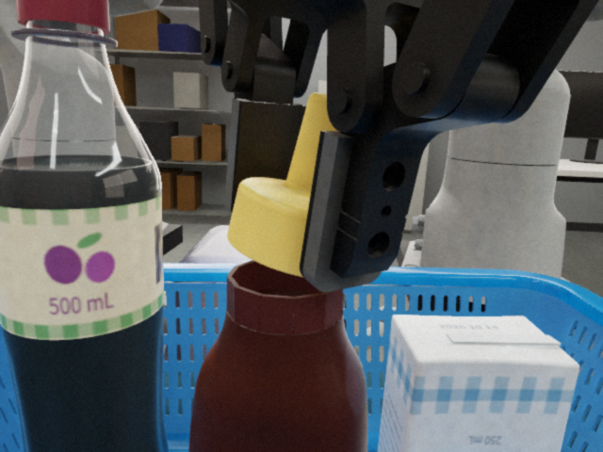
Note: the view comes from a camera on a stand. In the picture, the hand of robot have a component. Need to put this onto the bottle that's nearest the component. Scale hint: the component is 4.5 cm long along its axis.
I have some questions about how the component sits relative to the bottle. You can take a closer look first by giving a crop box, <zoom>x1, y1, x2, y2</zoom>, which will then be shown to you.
<zoom>160, 100, 400, 340</zoom>
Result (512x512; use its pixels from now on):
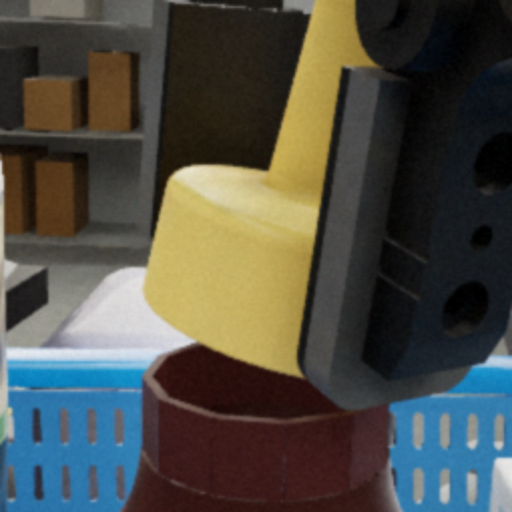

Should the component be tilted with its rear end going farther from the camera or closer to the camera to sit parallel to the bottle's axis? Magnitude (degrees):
1° farther

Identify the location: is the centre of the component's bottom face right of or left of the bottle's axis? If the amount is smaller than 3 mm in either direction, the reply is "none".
none

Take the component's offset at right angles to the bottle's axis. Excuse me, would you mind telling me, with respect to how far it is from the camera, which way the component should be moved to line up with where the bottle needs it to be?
Nearer the camera

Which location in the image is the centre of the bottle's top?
(268, 374)

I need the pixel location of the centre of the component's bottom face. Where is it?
(286, 321)

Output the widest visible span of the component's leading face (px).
294

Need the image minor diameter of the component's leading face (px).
91

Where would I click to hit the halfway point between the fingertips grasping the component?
(290, 269)

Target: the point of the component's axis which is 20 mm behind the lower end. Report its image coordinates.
(324, 183)

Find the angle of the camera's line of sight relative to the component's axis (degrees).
72

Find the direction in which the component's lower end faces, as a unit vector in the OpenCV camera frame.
[-0.26, 0.93, 0.25]

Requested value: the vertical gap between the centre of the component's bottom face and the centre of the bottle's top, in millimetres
7.4

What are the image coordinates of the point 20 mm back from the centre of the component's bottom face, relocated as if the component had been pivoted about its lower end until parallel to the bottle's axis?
(291, 177)

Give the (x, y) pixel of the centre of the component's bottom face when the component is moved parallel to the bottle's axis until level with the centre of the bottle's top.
(284, 371)
